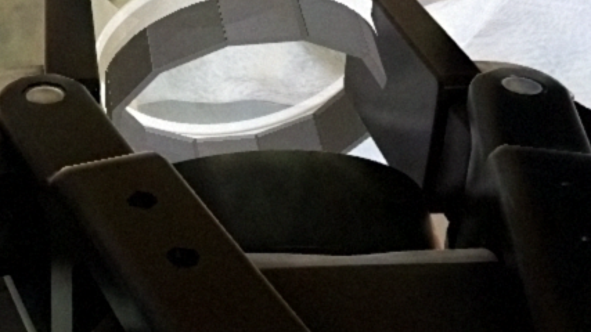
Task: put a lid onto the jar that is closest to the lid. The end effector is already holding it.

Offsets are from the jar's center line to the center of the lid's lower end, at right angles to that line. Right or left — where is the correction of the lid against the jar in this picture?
Right
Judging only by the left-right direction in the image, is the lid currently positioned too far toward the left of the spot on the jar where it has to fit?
Yes
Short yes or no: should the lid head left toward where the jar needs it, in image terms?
No
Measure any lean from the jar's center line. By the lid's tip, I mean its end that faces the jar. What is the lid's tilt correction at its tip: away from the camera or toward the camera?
The tip needs 5° away from the camera.
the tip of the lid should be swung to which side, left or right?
left
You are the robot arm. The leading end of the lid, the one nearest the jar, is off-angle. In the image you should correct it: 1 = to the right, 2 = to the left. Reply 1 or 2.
2
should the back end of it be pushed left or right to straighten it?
right
